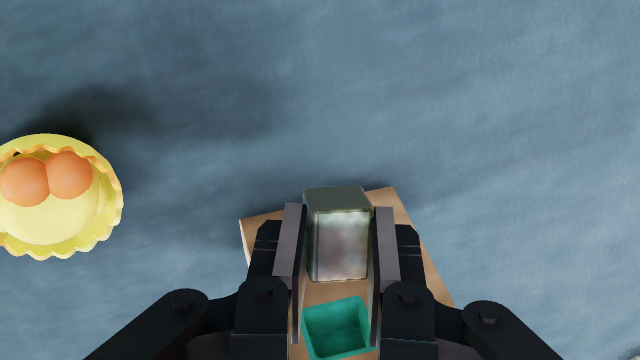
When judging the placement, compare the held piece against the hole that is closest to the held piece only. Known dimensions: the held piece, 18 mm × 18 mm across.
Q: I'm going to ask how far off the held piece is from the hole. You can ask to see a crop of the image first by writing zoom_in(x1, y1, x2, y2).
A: zoom_in(240, 110, 490, 360)
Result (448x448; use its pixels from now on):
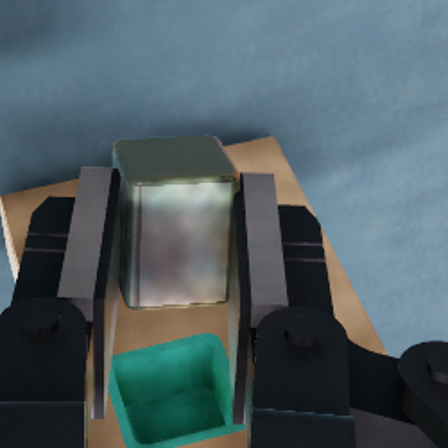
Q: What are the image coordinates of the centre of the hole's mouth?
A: (175, 391)
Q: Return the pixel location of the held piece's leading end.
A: (170, 283)
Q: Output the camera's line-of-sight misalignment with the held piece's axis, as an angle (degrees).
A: 62 deg
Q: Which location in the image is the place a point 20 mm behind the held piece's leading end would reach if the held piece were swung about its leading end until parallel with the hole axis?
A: (166, 197)
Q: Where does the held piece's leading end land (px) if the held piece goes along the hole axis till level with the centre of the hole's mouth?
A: (176, 389)
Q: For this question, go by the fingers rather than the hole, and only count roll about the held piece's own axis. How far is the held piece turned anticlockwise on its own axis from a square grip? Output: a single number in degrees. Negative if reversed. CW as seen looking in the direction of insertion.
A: 12
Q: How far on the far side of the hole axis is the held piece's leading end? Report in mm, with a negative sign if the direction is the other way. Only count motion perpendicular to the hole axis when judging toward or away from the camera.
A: 0
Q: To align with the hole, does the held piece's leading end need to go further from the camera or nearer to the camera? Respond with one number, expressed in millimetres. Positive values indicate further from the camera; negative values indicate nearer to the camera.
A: 0
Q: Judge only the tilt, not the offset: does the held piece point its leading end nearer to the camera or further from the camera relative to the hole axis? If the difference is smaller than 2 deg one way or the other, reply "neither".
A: nearer
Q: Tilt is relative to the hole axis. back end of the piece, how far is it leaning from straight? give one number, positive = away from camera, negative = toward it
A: +20°
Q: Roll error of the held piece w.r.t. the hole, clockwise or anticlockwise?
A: clockwise
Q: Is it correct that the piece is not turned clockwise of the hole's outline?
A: No
